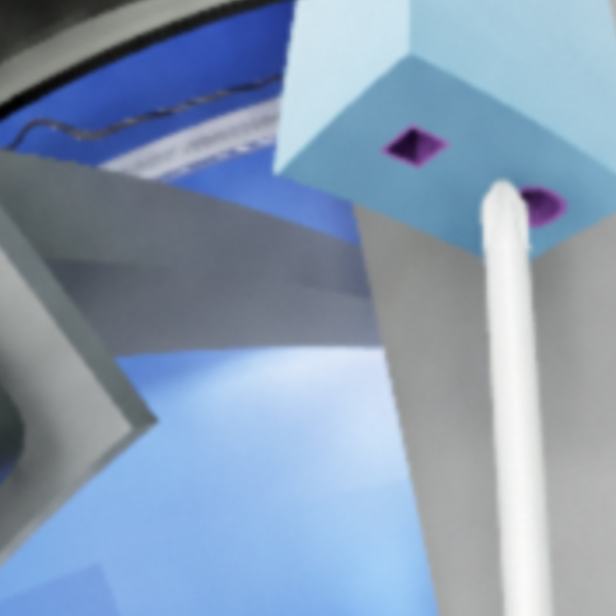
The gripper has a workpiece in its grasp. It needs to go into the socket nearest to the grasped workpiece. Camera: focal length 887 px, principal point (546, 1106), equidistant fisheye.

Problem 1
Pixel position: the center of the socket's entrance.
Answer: (532, 207)
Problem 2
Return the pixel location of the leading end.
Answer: (502, 184)
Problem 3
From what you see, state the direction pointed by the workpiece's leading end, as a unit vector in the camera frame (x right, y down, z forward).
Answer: [-0.06, -0.97, -0.25]
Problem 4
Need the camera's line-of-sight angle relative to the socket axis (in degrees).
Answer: 45
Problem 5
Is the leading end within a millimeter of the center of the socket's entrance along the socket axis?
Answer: yes
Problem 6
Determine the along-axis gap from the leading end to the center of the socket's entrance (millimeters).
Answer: 0.2
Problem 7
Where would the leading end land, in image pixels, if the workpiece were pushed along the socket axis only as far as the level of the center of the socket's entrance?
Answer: (502, 183)
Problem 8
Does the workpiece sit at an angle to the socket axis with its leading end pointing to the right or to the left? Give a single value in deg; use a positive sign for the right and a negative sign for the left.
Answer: 0
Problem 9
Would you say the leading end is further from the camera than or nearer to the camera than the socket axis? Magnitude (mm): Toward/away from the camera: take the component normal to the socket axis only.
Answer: 4.7 mm nearer
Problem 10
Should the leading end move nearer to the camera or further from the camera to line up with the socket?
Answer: further
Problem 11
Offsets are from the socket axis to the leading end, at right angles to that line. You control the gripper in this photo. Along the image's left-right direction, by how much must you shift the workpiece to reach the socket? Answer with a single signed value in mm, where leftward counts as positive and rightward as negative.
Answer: -2.9 mm
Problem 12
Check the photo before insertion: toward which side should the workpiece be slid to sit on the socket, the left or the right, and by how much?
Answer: The right, 2.9 mm
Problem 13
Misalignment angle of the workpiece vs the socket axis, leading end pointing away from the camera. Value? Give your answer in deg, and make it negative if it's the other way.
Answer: -1
